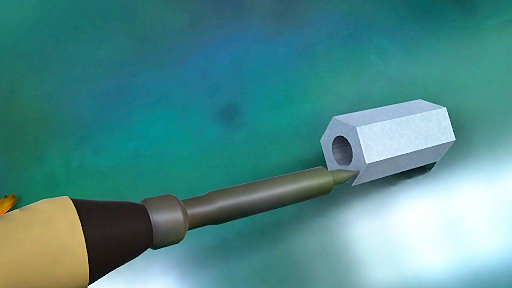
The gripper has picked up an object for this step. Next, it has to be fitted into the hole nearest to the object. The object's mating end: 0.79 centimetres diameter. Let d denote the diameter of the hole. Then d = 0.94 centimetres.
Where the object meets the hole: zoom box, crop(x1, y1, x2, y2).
crop(290, 110, 430, 250)
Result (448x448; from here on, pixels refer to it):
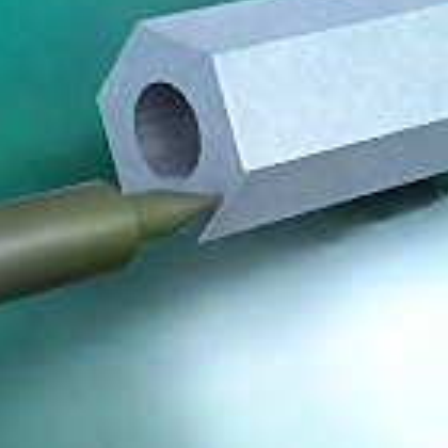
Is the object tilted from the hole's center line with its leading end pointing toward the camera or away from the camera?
away
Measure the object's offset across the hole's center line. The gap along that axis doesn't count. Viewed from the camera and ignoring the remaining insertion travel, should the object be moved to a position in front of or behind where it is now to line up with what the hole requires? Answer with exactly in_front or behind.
behind
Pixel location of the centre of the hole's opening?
(166, 132)
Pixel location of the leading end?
(208, 200)
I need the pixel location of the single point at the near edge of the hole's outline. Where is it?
(198, 122)
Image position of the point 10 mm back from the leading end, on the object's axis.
(122, 222)
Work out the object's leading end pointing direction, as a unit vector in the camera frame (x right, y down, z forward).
[0.83, -0.15, 0.53]
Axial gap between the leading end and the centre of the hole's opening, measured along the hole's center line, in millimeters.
1.4 mm
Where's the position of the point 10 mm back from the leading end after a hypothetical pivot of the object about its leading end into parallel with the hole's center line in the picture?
(119, 225)
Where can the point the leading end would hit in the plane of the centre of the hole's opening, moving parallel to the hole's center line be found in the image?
(220, 197)
